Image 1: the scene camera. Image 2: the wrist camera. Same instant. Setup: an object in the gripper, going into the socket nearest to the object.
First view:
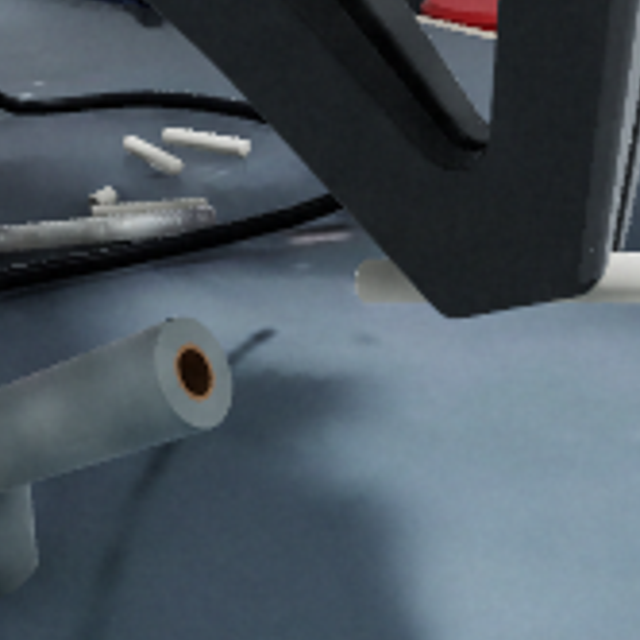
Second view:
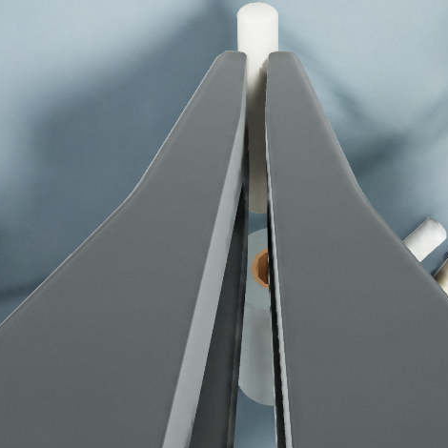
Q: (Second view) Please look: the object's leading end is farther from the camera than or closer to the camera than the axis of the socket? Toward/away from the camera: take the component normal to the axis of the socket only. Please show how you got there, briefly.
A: The second view: leading end at (260, 204), socket at (275, 267)
The first view: leading end at (362, 281), socket at (194, 372)
Let g be the gap along the axis, d the offset away from the second view's camera, and s the offset to the right in the second view
s ≈ -2.1 mm
In the second view it looks 7.9 mm out along the axis: 0.46 g + 0.89 d + 0.01 s = 7.9
In the first view it looks 19.0 mm out along the axis: 0.8 g + 0.12 d - 0.59 s = 19.0
Solving: g = 22.6 mm, d = -2.8 mm
Answer: Closer

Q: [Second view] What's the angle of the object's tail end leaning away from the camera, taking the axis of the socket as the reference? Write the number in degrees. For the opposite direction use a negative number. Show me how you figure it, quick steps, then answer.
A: If it were straight, the object would be seen about 31° from end-on
It's seen about 50° from end-on
Its tail end leans 50 - 31 = 19° farther from the camera, so its leading end points closer to the camera
Answer: 19

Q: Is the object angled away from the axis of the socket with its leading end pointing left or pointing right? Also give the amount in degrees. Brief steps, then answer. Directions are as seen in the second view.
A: Leading end at (260, 204)
20 mm back along its center line: (258, 70)
If it were straight, that would be at (259, 111)
The difference has a component of 1.9 px left
At about 8.8 px/mm, that's 1.9 / 8.8 = 0.2 mm
Its tail end leans asin(0.2 / 20) = 1° that way, so its leading end points right
Answer: Right, 1°
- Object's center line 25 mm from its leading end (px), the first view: (632, 278)
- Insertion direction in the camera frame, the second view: [-0.02, 0.61, 0.79]
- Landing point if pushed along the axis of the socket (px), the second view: (261, 285)
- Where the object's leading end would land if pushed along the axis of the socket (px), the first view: (193, 344)

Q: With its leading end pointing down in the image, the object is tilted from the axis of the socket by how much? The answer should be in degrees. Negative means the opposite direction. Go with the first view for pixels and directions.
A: -19
